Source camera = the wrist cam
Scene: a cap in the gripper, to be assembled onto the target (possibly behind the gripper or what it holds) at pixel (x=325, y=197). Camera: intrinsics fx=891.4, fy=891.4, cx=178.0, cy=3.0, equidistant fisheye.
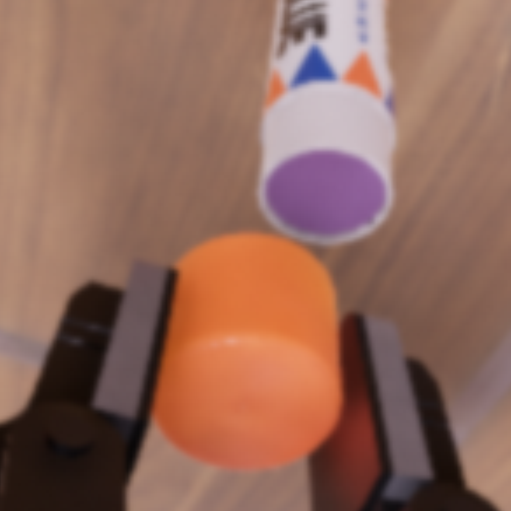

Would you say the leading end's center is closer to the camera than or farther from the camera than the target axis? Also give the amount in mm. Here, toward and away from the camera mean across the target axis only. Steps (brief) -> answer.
Leading end at (249, 304), target at (325, 197)
Gap along the axis ≈ 29.5 mm
Pushed straight on, it lands at (265, 181)
Its miss has a component of 11.8 px closer to the camera
Scale that way ≈ 3.99 px/mm
Offset = 11.8 / 3.99 = 3.0 mm
=> Closer, 3.0 mm
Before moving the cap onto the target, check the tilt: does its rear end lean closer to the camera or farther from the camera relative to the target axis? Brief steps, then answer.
If it were straight, the cap would be seen about 51° from end-on
It's seen about 36° from end-on
Its rear end leans 51 - 36 = 15° closer to the camera, so its leading end points farther from the camera
=> Closer
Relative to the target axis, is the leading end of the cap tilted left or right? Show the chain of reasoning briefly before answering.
Leading end at (249, 304)
20 mm back along its center line: (245, 387)
If it were straight, that would be at (234, 408)
The difference has a component of 9.8 px right
At about 7.1 px/mm, that's 9.8 / 7.1 = 1.4 mm
Its rear end leans asin(1.4 / 20) = 4° that way, so its leading end points left
=> Left
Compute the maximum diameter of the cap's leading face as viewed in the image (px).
172 px
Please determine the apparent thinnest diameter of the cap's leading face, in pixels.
136 px
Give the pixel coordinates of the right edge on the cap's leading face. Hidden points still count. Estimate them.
(334, 308)
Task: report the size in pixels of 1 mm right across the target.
5.4
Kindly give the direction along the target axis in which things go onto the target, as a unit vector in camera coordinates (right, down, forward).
[0.16, -0.51, 0.84]
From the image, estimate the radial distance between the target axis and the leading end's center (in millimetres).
11.6 mm
